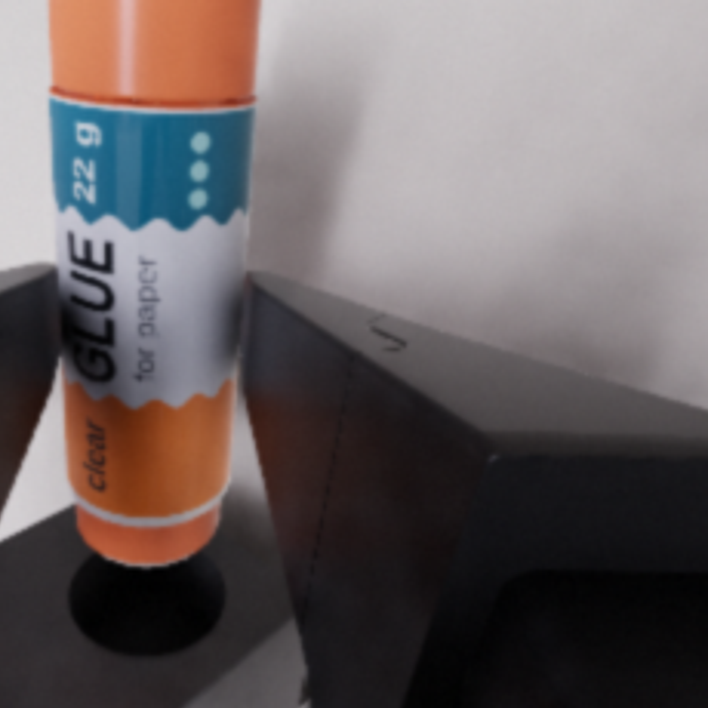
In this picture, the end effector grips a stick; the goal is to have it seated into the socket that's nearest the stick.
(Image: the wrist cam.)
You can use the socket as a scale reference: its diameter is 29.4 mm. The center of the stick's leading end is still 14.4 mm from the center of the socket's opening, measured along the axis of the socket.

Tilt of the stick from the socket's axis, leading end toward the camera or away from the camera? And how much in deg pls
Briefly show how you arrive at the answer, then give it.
If it were straight, the stick would be seen about 49° from end-on
It's seen about 49° from end-on
Its rear end leans 49 - 49 = 0°
Answer: 0 degrees

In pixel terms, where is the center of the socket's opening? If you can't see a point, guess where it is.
[148, 590]

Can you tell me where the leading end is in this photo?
[148, 523]

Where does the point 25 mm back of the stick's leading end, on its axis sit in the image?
[150, 406]

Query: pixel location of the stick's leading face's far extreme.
[149, 482]

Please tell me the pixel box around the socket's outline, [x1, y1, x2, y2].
[68, 536, 225, 656]

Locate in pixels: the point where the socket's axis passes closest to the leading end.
[149, 530]

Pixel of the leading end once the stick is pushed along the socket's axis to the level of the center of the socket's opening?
[147, 582]

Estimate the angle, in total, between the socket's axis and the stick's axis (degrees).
0
